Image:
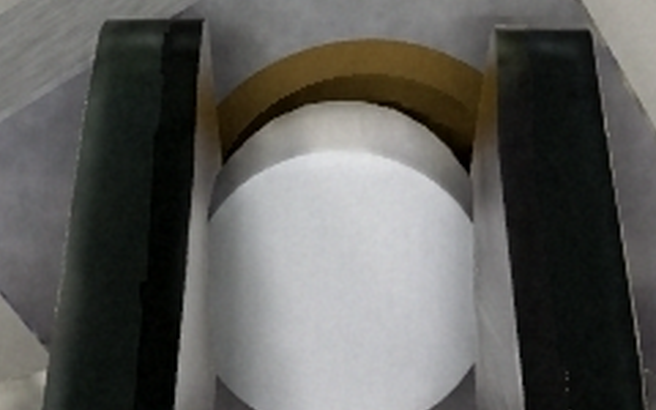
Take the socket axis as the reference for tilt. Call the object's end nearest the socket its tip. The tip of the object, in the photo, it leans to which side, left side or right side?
right
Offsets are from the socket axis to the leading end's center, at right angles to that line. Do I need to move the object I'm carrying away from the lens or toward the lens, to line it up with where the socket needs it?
I need to move it away from the lens.
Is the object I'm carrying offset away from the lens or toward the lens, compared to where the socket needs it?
It's offset toward the lens.
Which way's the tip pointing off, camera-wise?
Away from the camera.
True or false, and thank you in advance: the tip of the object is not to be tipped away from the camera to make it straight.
True
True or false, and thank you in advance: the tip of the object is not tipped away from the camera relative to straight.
False
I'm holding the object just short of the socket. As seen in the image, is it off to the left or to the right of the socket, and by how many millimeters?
To the left, 1.6 mm
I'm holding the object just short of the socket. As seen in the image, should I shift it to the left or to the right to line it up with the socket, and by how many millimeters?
To the right, 1.6 mm
